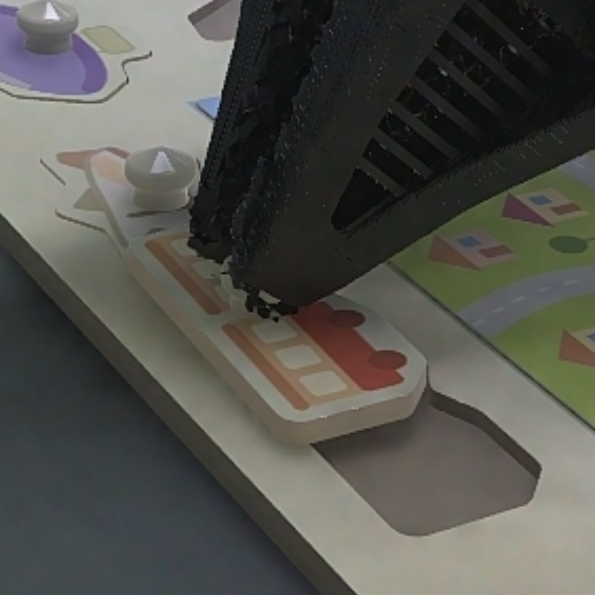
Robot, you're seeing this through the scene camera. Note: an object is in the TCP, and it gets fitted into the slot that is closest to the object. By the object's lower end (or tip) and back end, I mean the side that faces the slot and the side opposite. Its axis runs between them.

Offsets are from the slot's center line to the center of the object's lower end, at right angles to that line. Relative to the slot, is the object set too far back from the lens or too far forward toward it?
Too far back from the lens, 19 mm.
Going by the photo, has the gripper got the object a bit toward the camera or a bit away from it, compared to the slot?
A bit away from the camera, 19 mm.
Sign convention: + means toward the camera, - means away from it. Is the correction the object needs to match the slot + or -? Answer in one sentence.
The correction is +.
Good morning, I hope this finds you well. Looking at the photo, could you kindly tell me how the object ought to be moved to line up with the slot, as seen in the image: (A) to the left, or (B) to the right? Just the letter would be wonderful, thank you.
B
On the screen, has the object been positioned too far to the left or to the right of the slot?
It has been positioned too far to the left.
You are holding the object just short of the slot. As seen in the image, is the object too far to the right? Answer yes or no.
No
